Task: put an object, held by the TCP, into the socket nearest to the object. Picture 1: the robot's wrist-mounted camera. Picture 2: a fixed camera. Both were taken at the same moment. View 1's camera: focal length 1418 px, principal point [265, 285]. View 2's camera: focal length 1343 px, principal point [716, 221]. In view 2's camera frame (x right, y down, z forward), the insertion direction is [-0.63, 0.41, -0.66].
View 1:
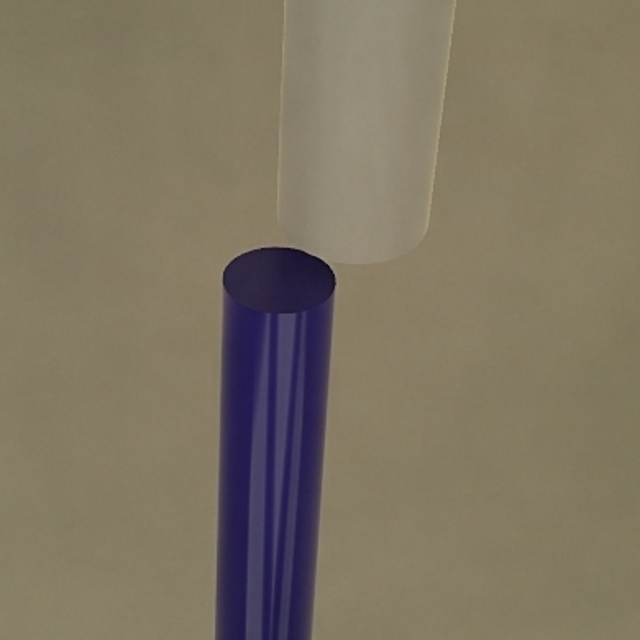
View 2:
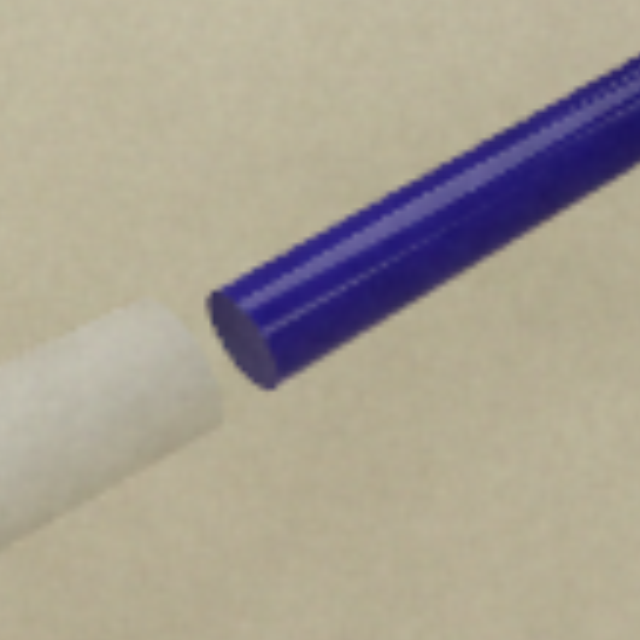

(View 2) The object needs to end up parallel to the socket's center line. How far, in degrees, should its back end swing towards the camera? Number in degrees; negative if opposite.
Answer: -3
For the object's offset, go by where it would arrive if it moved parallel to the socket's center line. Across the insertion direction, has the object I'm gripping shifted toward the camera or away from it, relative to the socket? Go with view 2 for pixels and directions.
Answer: It has shifted toward the camera.
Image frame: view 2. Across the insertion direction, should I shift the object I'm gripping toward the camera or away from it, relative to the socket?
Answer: I should shift it away from the camera.
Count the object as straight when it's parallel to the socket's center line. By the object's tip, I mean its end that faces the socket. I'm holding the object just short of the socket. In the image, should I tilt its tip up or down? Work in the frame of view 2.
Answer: Up
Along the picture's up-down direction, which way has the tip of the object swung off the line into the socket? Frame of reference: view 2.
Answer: Downward
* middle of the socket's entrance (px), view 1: [352, 216]
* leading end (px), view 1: [279, 279]
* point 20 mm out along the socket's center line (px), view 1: [332, 468]
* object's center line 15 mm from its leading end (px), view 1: [270, 484]
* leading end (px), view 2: [242, 341]
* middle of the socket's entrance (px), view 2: [177, 365]
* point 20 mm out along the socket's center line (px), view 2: [460, 216]
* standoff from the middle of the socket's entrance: 1.6 mm
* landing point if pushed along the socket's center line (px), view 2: [215, 355]
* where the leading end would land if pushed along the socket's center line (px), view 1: [280, 256]
